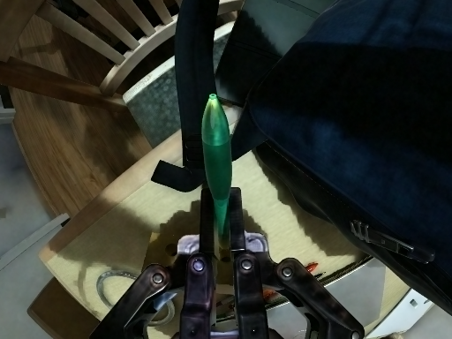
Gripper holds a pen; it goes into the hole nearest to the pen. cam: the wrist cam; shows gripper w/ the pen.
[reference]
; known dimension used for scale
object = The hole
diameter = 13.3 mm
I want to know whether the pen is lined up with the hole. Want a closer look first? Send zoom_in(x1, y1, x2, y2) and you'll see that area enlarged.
zoom_in(170, 200, 270, 300)
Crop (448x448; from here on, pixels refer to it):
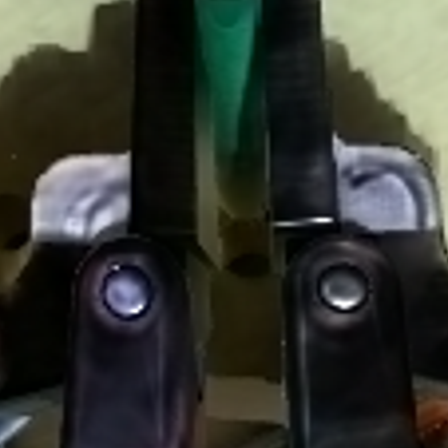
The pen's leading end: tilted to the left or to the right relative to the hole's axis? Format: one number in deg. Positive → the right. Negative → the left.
+1.0
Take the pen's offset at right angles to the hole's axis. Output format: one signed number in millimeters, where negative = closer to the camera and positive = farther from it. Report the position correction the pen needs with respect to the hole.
-7.0
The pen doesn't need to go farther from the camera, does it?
No, it doesn't.
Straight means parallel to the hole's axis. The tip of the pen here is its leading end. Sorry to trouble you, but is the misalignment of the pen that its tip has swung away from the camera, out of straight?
Yes
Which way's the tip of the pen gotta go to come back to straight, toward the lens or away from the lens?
Toward
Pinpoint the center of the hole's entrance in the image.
x=251, y=247
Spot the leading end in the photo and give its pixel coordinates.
x=247, y=208
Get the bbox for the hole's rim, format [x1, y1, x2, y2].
[218, 217, 285, 278]
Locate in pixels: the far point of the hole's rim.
x=250, y=217
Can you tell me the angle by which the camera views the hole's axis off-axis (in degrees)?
20.8°
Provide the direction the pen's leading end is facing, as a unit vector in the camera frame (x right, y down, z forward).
[0.03, 0.65, 0.76]
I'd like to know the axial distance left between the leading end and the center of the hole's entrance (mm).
3.9 mm
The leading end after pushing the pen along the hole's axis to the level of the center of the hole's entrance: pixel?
x=248, y=215
